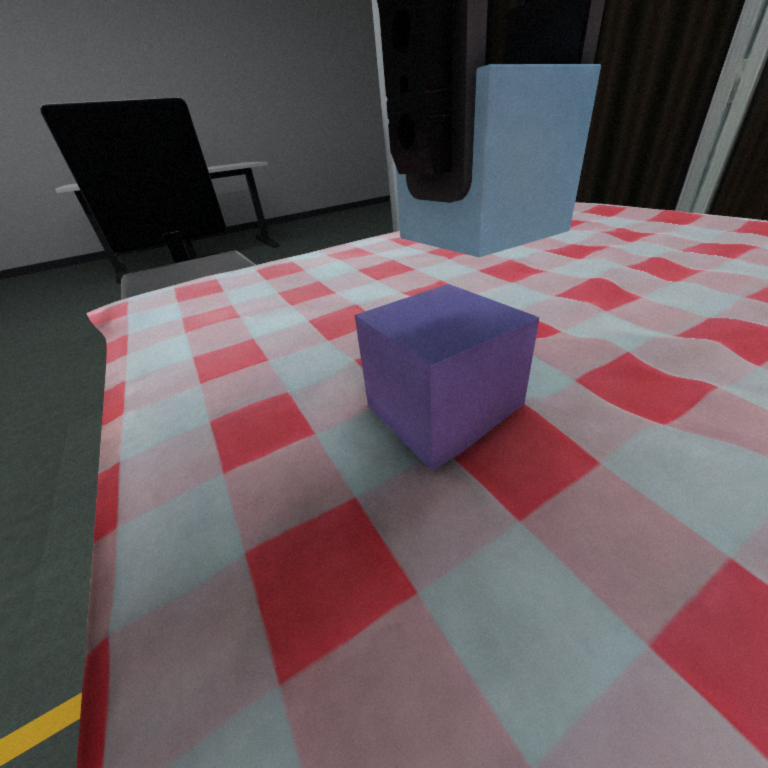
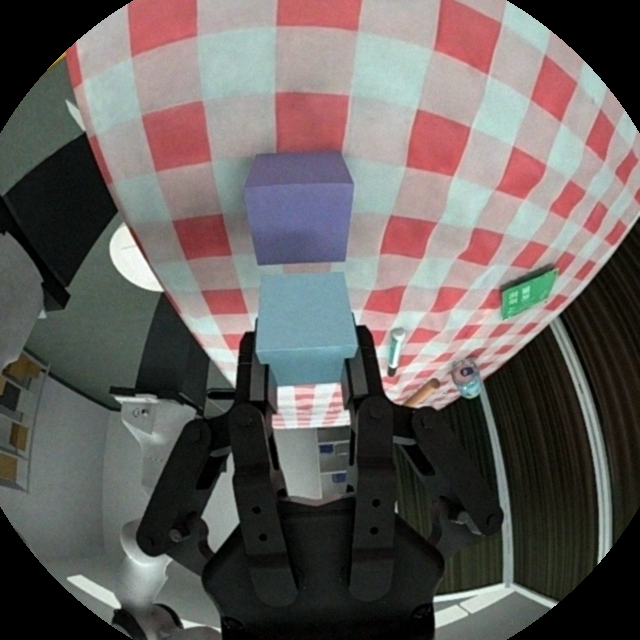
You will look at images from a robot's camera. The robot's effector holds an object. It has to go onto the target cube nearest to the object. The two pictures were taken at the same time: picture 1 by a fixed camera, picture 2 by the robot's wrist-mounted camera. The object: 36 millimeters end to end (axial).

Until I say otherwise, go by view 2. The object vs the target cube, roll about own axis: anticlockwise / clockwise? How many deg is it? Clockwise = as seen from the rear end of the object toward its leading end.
0°
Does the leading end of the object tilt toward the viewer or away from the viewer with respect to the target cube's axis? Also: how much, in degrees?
away, 1°
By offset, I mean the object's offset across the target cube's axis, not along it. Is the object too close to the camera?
No.
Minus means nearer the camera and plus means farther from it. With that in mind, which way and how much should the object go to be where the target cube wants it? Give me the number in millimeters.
-18 mm
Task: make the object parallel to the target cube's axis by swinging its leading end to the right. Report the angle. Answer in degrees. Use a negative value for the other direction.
1
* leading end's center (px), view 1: (480, 235)
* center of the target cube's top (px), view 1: (441, 315)
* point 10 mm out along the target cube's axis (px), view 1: (441, 290)
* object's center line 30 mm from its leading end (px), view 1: (487, 109)
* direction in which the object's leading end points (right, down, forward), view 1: [0.09, 0.83, 0.56]
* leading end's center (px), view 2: (303, 299)
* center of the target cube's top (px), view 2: (300, 228)
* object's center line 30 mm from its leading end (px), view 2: (307, 356)
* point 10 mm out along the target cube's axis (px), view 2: (300, 240)
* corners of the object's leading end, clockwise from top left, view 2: (261, 275), (344, 271), (337, 318), (271, 322)
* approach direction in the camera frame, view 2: [-0.07, -0.83, 0.55]
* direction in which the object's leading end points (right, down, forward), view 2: [-0.08, -0.82, 0.56]
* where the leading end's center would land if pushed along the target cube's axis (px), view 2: (301, 254)
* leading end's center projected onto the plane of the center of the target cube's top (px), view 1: (474, 330)
